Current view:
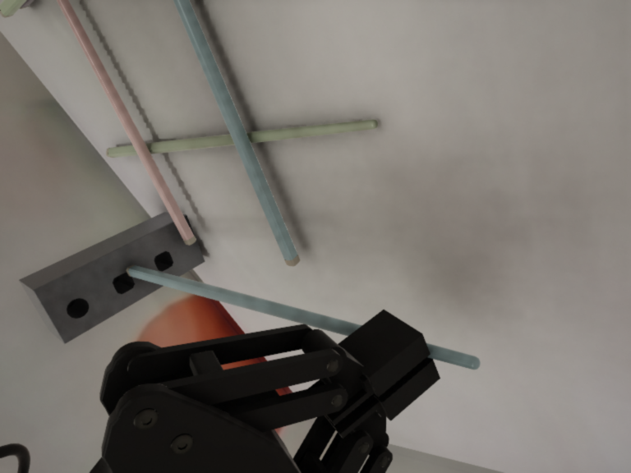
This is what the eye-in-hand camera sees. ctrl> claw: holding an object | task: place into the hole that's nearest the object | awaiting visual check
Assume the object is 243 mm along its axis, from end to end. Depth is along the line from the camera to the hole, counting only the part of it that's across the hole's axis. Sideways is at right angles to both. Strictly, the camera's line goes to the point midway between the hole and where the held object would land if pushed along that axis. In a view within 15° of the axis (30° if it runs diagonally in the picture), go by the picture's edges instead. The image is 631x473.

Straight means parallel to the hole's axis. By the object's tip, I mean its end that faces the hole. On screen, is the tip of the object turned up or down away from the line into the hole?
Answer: down
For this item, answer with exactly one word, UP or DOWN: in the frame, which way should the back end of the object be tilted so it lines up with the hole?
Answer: DOWN
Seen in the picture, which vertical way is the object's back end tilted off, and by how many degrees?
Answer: Up, 2°
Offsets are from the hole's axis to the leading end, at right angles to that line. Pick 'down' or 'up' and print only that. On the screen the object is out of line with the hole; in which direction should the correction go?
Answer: down
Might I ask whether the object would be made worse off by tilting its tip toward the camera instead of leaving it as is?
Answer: No
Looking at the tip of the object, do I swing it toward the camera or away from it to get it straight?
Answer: Toward
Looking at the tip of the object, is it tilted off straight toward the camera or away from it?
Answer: Away
